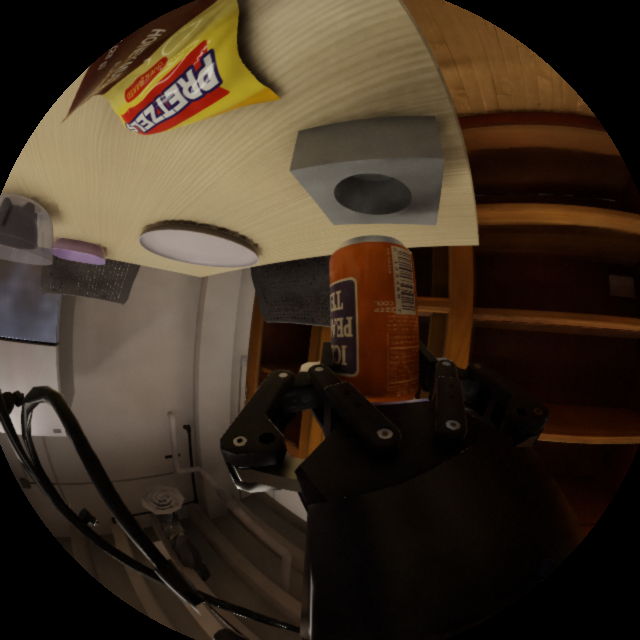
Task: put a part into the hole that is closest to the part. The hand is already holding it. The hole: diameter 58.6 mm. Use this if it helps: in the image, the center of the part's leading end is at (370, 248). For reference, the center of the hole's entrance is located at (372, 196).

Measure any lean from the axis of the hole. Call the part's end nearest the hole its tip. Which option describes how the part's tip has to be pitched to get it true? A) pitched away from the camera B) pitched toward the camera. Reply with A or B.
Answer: B
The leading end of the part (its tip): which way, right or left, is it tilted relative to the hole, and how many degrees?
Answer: Left, 7°
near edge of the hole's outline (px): (373, 173)
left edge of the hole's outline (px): (334, 195)
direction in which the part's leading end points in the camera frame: [-0.01, -1.00, 0.08]
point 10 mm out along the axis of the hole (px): (372, 207)
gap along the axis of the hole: 42.5 mm
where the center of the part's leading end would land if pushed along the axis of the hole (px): (372, 197)
